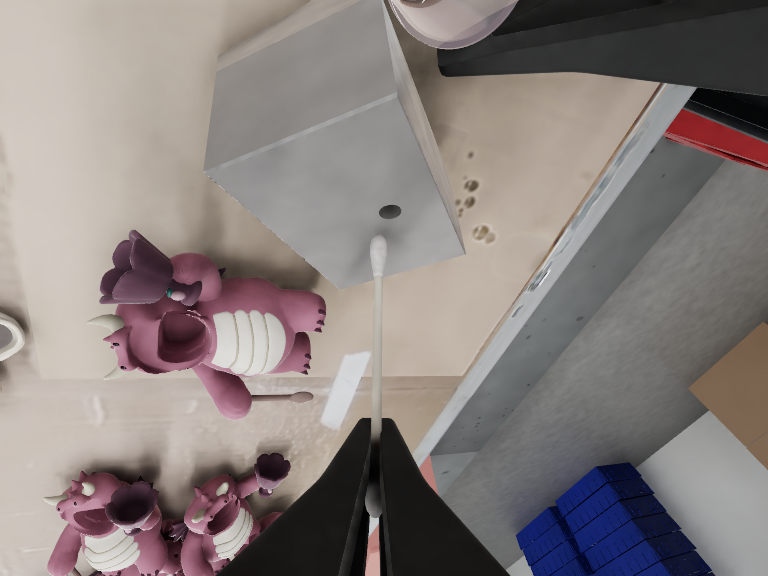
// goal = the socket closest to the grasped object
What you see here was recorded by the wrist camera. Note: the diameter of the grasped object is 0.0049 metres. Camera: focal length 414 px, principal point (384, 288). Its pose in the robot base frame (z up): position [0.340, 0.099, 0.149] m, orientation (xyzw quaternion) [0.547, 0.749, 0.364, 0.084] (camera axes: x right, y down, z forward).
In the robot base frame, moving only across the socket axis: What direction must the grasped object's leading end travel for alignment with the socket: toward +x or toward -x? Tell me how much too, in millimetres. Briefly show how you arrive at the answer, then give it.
Move to the right ≈ 4.0 mm, along [-0.49, 0.85, 0.21]
Move away from the viewer ≈ -9.5 mm, along [0.78, 0.53, -0.33]
x: 4.0 × -0.49 + -9.5 × 0.78 = -9.4 mm
Answer: -x, 9.4 mm
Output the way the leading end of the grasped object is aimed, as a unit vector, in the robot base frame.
[-0.47, 0.07, -0.88]
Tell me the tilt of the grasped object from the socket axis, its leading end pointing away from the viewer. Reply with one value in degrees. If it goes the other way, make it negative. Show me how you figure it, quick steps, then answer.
If it were straight, the grasped object would be seen about 55° from end-on
It's seen about 58° from end-on
Its rear end leans 58 - 55 = 3° away from the viewer, so its leading end points toward the viewer
Answer: -3
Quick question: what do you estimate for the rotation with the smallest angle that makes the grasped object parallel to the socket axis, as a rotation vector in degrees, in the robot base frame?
[-4, -5, 2]
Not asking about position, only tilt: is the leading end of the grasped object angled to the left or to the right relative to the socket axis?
right
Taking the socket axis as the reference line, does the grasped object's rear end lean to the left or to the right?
left
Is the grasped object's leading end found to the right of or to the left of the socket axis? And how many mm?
left, 4.0 mm
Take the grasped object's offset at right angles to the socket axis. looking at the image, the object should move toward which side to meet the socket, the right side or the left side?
the right side
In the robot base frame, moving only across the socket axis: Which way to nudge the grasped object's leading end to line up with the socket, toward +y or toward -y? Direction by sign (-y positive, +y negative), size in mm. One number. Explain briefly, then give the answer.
Move to the right ≈ 4.0 mm, along [-0.49, 0.85, 0.21]
Move away from the viewer ≈ -9.5 mm, along [0.78, 0.53, -0.33]
y: 4.0 × 0.85 + -9.5 × 0.53 = -1.6 mm
Answer: 1.6
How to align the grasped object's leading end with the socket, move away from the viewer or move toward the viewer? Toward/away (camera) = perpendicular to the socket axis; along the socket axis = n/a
toward
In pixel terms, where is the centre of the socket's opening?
(390, 212)
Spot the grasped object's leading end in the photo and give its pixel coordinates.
(378, 234)
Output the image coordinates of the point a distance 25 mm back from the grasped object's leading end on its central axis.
(377, 314)
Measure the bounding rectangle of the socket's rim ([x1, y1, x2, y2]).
[378, 204, 401, 219]
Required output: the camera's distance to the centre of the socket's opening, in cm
11.5 cm
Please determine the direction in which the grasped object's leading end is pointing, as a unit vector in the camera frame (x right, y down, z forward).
[0.00, -0.91, 0.42]
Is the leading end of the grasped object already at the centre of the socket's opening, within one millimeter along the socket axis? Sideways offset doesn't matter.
yes
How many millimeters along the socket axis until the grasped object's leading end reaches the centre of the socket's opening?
0.2 mm
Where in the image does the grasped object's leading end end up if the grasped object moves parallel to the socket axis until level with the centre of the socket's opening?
(378, 233)
